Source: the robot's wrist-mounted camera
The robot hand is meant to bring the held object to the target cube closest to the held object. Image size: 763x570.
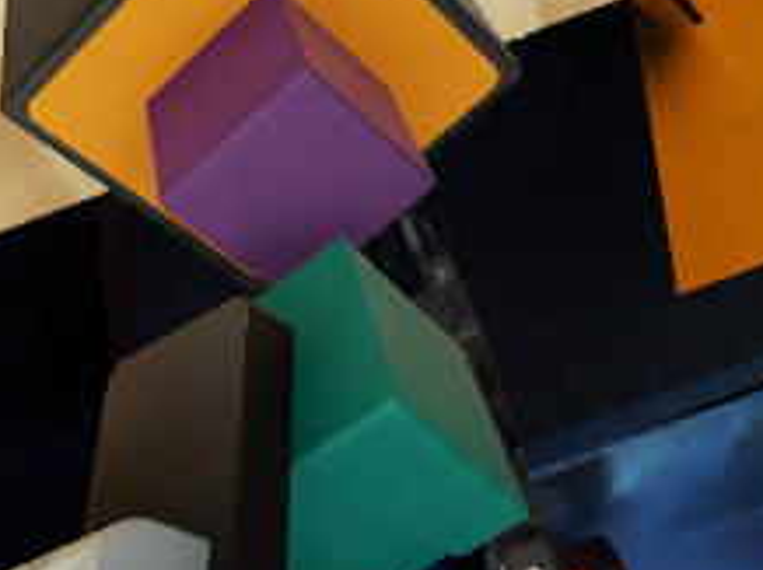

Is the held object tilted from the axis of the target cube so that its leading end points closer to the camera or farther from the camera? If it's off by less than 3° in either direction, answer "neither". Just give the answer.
neither
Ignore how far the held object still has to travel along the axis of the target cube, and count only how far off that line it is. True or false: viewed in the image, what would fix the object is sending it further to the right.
True
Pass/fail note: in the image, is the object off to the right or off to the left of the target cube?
Off to the left
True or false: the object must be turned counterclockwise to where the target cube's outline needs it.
True
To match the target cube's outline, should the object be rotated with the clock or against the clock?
against
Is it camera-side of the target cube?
No.
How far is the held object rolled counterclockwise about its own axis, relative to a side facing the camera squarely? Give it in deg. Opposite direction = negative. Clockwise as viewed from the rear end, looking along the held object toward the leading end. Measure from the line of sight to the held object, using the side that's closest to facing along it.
27
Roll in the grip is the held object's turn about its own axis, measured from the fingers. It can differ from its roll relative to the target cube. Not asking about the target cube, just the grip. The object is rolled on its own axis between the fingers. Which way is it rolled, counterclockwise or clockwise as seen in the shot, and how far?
Clockwise, 5°
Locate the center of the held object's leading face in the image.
[319, 352]
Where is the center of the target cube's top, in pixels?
[300, 195]
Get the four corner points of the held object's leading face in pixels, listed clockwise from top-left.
[168, 356], [341, 232], [465, 349], [301, 456]
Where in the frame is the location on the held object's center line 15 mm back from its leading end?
[345, 449]
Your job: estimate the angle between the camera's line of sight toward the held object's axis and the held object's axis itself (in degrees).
45
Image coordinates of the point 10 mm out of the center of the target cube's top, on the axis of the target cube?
[315, 244]
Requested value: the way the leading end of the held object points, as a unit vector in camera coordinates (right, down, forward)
[-0.13, -0.60, 0.79]
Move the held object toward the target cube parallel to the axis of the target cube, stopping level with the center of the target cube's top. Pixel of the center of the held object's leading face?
[295, 267]
